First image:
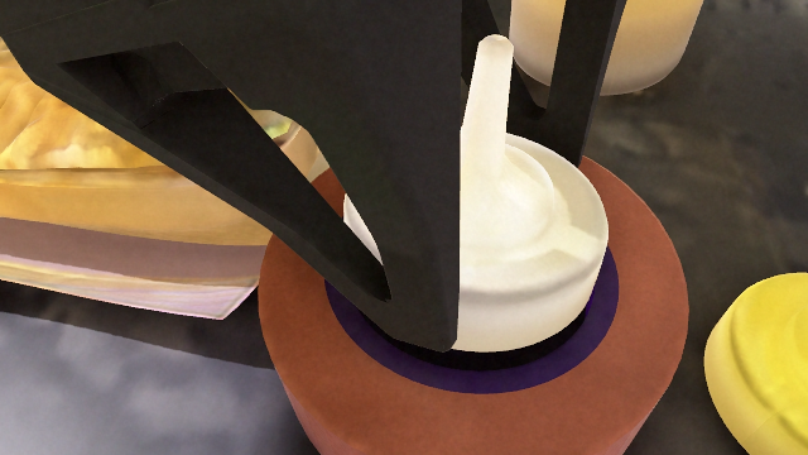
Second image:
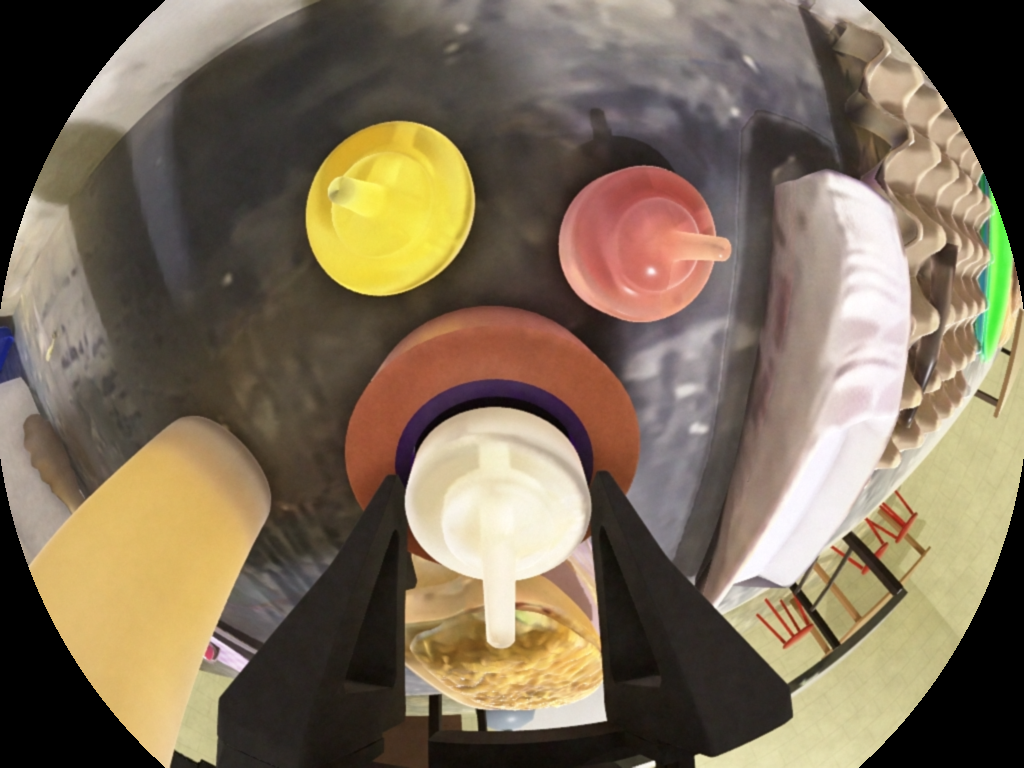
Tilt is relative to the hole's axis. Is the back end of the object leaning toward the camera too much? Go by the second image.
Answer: Yes
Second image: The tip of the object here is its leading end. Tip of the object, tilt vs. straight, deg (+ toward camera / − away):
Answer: -2°
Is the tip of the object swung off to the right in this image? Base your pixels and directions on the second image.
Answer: Yes.
